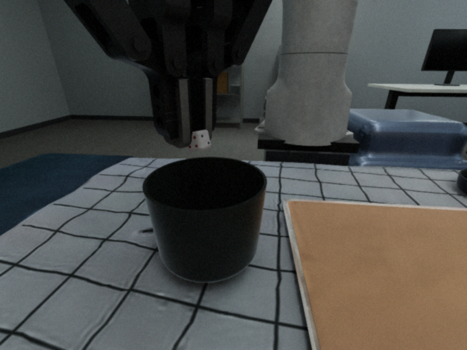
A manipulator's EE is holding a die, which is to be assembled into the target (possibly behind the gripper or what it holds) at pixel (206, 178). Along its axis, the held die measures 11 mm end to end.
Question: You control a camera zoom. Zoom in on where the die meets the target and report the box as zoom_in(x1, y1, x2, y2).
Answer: zoom_in(60, 80, 320, 340)
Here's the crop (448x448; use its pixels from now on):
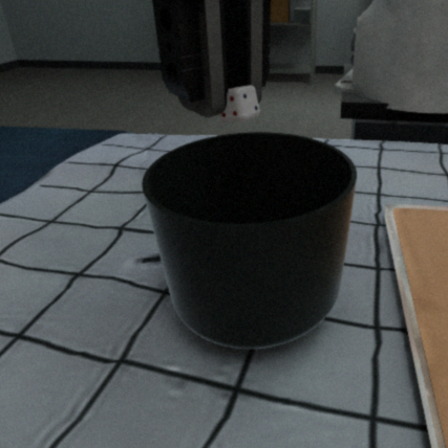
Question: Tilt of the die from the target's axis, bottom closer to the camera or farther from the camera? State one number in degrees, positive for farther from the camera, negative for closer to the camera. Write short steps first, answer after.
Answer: Bottom at (241, 120)
10 mm back along its center line: (235, 91)
If it were straight, that would be at (239, 92)
The difference has a component of 1.6 px farther from the camera
At about 0.75 px/mm, that's 1.6 / 0.75 = 2.1 mm
Its upper end leans asin(2.1 / 10) = 12° that way, so its bottom points closer to the camera
Answer: -12
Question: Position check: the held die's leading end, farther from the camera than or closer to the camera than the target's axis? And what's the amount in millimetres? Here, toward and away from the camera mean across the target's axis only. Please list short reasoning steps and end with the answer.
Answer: Bottom at (241, 120), target at (252, 168)
Gap along the axis ≈ 17.6 mm
Pushed straight in, it lands at (243, 165)
Its miss has a component of 3.7 px farther from the camera
Scale that way ≈ 1.17 px/mm
Offset = 3.7 / 1.17 = 3.2 mm
Answer: farther, 3.2 mm
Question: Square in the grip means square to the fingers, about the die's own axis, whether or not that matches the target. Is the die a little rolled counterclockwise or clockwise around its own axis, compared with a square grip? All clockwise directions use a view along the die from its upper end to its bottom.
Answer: counterclockwise
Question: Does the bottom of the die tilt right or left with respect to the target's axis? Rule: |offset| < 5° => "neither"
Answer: right
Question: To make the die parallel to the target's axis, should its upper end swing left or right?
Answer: right
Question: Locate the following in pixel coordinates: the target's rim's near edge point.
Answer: (256, 223)
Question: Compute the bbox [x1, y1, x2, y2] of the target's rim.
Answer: [148, 133, 351, 223]
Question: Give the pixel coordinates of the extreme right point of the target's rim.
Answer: (348, 163)
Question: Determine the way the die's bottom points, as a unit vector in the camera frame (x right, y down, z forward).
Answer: [0.18, 0.96, 0.24]
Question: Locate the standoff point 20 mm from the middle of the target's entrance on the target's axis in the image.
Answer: (249, 115)
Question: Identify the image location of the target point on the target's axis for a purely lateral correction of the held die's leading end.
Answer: (250, 122)
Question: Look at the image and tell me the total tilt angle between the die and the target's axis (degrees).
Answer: 15°
